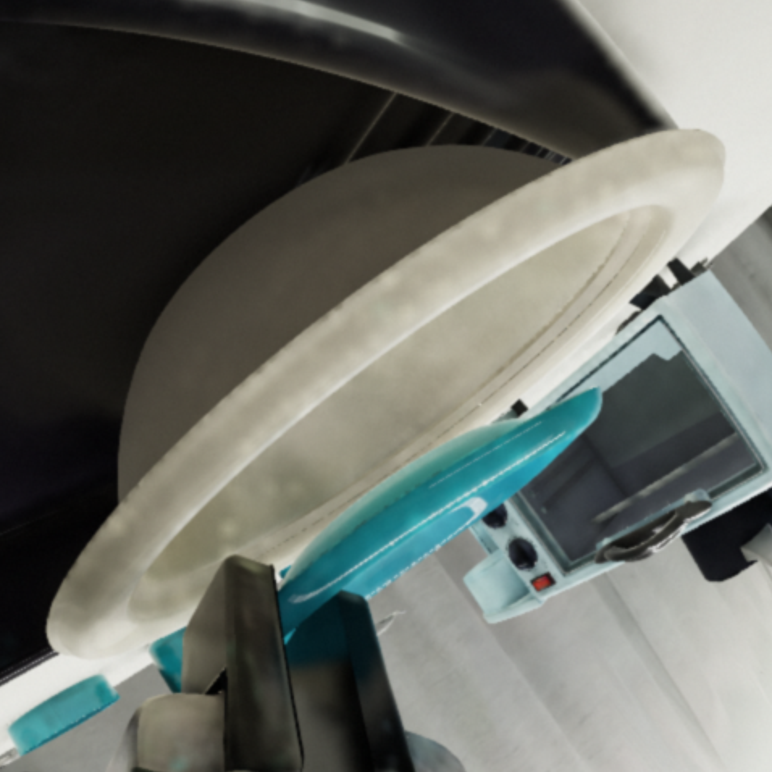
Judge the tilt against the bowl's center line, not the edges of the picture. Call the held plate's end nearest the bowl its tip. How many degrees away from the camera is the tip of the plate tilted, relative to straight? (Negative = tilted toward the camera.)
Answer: 6°
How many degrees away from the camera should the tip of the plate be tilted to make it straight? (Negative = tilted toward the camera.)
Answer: -6°
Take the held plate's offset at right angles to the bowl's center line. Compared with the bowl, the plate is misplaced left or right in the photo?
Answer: Left
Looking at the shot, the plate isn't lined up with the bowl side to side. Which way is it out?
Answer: Left
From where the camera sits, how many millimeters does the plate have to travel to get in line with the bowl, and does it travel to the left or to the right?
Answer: 13.4 mm, to the right
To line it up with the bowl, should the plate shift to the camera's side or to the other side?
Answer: the camera's side
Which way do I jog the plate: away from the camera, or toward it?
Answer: toward
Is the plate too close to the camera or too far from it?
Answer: Too far
